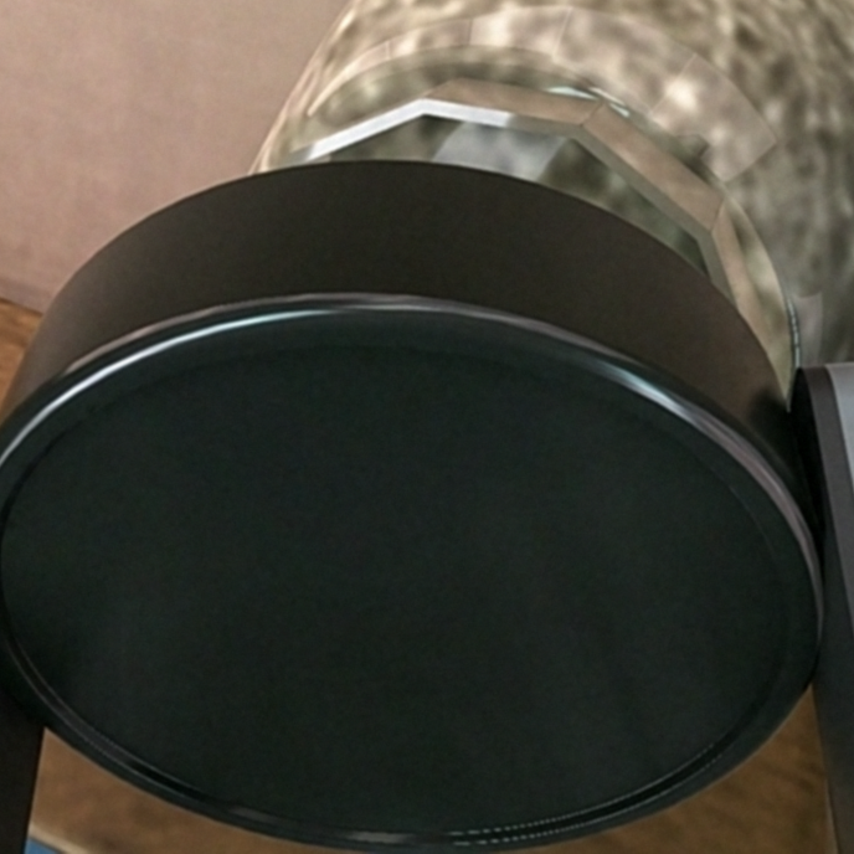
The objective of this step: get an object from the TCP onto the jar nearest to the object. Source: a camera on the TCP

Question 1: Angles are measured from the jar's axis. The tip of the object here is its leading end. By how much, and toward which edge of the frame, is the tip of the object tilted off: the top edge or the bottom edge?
18° toward the top edge
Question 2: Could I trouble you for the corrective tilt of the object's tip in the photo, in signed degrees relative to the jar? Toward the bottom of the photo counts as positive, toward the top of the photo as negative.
+18°
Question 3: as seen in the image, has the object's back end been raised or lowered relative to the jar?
it's been lowered.
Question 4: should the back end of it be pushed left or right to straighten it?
left
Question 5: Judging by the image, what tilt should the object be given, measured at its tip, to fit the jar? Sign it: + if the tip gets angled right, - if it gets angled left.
14°
